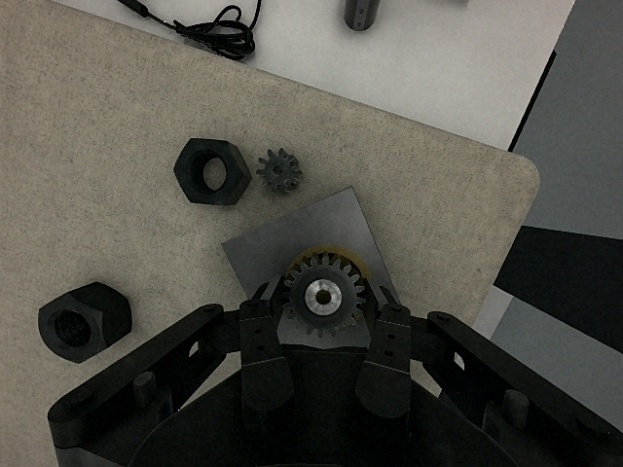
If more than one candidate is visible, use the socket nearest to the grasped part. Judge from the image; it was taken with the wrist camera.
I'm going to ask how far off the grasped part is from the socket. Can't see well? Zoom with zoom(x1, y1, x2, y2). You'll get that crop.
zoom(230, 220, 390, 380)
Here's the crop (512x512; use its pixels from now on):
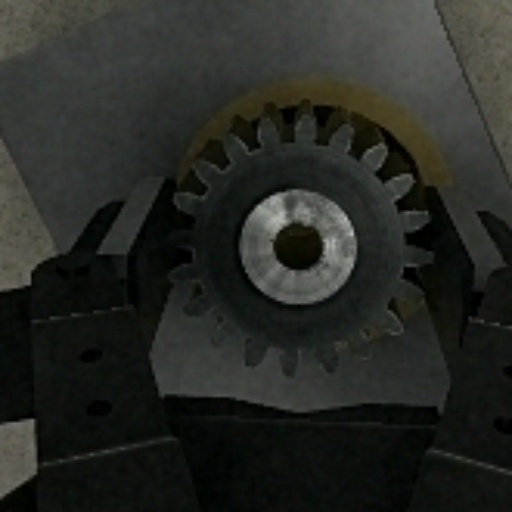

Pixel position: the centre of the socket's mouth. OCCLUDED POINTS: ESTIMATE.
(312, 217)

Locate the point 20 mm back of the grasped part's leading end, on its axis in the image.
(297, 247)

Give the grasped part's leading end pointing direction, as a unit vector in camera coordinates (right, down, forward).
[0.06, -0.07, 1.00]

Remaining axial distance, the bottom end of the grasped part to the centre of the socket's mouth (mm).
5 mm

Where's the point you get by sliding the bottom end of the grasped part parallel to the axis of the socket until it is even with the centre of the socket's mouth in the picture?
(298, 207)

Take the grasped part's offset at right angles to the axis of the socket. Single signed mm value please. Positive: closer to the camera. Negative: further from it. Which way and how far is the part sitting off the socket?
2

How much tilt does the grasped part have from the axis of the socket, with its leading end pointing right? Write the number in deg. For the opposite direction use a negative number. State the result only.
0

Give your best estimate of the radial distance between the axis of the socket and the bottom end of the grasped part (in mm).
4 mm
